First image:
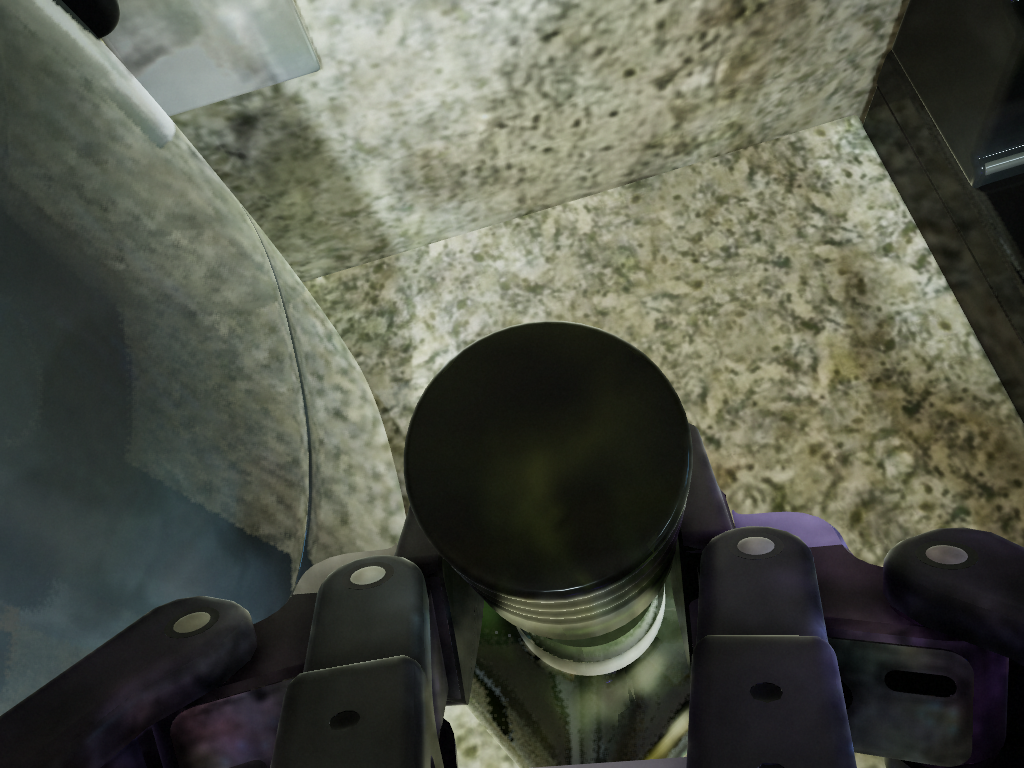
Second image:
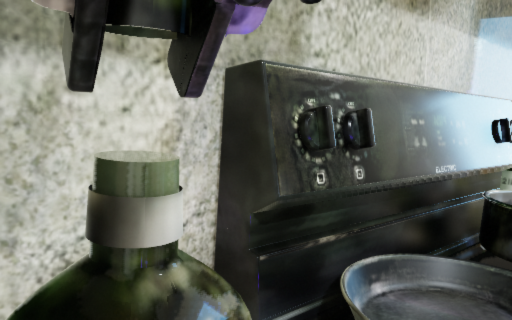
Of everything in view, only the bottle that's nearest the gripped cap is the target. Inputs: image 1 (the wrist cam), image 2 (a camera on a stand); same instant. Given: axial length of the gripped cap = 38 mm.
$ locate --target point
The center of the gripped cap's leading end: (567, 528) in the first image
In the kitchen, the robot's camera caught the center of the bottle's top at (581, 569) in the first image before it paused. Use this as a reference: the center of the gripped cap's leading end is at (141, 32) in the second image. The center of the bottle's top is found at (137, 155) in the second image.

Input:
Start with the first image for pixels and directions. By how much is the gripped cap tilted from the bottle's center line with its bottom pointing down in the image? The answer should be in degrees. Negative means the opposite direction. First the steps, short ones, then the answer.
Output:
Bottom at (567, 528)
30 mm back along its center line: (550, 470)
If it were straight, that would be at (553, 464)
The difference has a component of 5.9 px down in the image
At about 8.53 px/mm, that's 5.9 / 8.53 = 0.7 mm
Its top leans asin(0.7 / 30) = 1° that way, so its bottom points up in the image
So: -1
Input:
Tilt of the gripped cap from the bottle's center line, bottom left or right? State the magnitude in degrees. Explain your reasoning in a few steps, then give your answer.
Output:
Bottom at (567, 528)
30 mm back along its center line: (550, 470)
If it were straight, that would be at (553, 464)
The difference has a component of 2.6 px left
At about 8.9 px/mm, that's 2.6 / 8.9 = 0.3 mm
Its top leans asin(0.3 / 30) = 1° that way, so its bottom points right
So: right, 1°
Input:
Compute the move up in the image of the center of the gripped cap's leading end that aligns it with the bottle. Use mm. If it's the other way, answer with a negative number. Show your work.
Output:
Bottom at (567, 528), bottle at (581, 569)
Gap along the axis ≈ 39.3 mm
Pushed straight on, it lands at (579, 581)
Its miss has a component of 11.9 px down in the image
Scale that way ≈ 5.57 px/mm
Offset = 11.9 / 5.57 = 2.1 mm
So: 2.1
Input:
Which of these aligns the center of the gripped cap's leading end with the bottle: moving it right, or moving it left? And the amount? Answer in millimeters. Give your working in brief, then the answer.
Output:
Bottom at (567, 528), bottle at (581, 569)
Gap along the axis ≈ 39.3 mm
Pushed straight on, it lands at (579, 581)
Its miss has a component of 2.3 px left
Scale that way ≈ 5.57 px/mm
Offset = 2.3 / 5.57 = 0.4 mm
So: right, 0.4 mm
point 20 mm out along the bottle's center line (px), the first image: (576, 544)
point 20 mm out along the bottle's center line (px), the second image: (139, 94)
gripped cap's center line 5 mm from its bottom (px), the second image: (142, 16)
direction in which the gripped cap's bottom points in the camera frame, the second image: [-0.07, 0.98, 0.16]
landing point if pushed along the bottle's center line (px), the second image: (137, 156)
